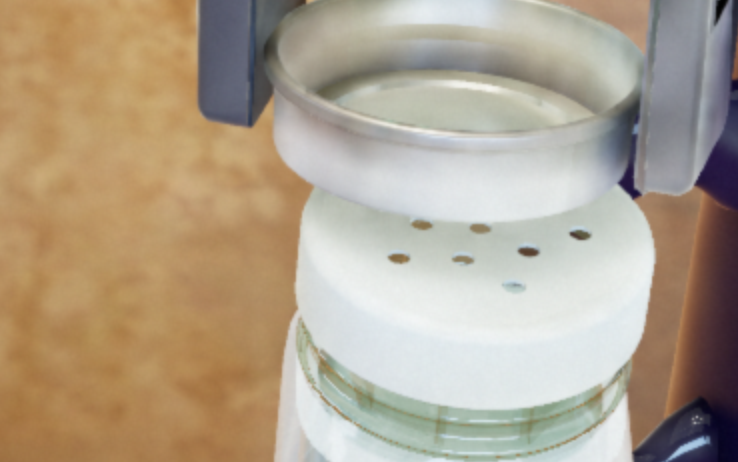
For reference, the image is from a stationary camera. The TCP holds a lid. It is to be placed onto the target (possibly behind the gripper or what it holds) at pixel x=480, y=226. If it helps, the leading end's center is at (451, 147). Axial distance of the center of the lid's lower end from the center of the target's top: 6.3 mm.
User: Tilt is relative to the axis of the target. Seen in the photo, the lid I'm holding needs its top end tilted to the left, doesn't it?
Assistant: No

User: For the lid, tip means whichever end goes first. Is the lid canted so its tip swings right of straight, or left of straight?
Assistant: Right

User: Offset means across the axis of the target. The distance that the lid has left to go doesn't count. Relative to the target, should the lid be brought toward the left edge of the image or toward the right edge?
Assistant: It should be brought toward the right edge.

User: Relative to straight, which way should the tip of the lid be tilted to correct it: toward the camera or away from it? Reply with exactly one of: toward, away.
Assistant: away

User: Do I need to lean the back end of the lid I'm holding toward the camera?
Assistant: Yes.

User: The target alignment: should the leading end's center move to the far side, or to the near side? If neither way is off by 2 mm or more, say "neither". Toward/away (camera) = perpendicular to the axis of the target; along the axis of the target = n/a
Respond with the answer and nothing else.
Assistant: Near side

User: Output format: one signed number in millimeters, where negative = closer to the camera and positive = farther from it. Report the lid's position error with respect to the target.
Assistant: 6.1
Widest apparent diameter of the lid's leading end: 357 px
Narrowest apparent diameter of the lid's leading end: 146 px
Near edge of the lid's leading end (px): (440, 223)
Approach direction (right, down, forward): [-0.14, 0.82, 0.55]
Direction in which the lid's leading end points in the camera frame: [-0.11, 0.91, 0.39]
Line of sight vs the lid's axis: 66 degrees
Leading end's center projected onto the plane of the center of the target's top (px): (446, 191)
